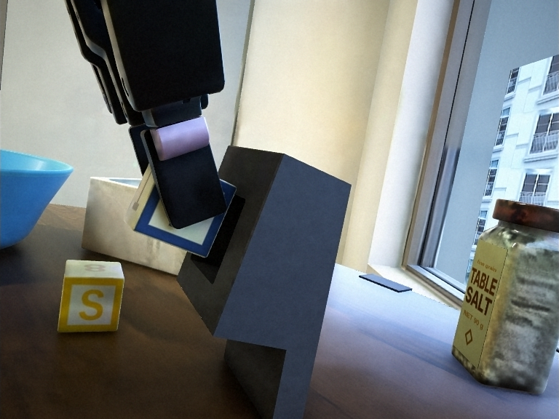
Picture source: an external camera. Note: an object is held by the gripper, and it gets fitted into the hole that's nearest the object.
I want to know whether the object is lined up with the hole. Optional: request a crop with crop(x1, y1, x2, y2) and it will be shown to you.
crop(100, 140, 320, 360)
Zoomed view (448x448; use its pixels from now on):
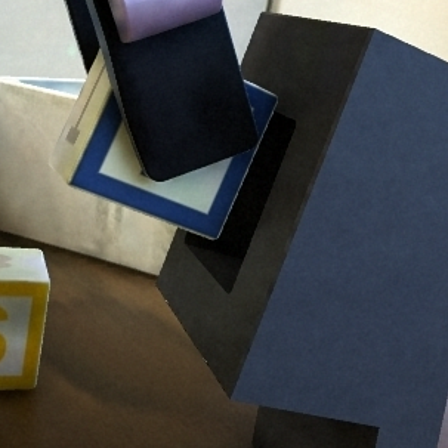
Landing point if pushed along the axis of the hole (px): (239, 164)
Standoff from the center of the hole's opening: 3.0 mm
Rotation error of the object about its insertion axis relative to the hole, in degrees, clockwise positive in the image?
-5
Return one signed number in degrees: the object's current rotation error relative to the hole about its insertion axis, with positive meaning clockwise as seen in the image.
-5
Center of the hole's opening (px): (235, 187)
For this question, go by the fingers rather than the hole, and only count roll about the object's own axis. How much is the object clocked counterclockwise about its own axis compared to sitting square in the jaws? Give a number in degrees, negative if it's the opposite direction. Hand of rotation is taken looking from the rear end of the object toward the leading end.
5
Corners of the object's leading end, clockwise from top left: (233, 89), (281, 96), (218, 243), (177, 214)
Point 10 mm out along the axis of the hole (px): (190, 173)
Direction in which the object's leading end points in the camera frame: [0.80, 0.39, 0.46]
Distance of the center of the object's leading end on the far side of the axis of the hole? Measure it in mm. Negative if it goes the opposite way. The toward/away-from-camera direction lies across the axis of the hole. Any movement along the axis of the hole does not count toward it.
2.0
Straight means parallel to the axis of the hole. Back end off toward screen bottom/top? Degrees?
Toward screen top, 4°
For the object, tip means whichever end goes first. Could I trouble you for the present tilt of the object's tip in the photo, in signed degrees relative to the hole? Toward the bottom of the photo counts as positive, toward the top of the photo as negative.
+4°
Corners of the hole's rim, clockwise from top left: (240, 95), (297, 121), (229, 296), (183, 242)
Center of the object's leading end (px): (226, 159)
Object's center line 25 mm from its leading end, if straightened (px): (109, 120)
